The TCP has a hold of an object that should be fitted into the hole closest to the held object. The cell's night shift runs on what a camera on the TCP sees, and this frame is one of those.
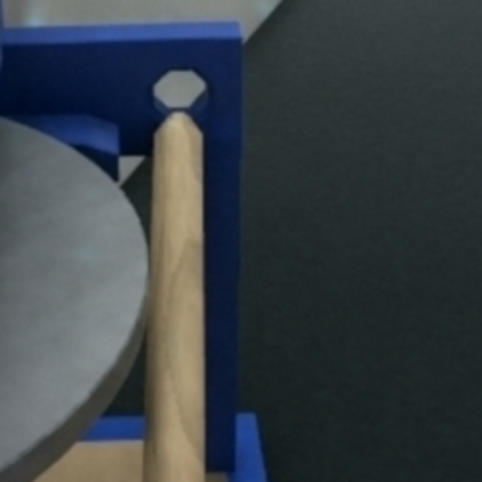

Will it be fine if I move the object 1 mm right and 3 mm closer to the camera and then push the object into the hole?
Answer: Not yet. Swing the object's tail end 5° right and 14° closer to the camera, pivoting on its leading end. Then make that move, and guide it straight in.
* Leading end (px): [178, 118]
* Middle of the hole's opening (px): [181, 98]
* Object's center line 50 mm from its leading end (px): [175, 346]
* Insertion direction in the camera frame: [-0.01, -0.42, 0.91]
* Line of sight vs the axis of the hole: 26°
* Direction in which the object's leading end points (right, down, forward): [0.04, -0.63, 0.78]
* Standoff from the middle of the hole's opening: 3 mm
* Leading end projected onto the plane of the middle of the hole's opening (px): [178, 112]
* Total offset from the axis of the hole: 3 mm
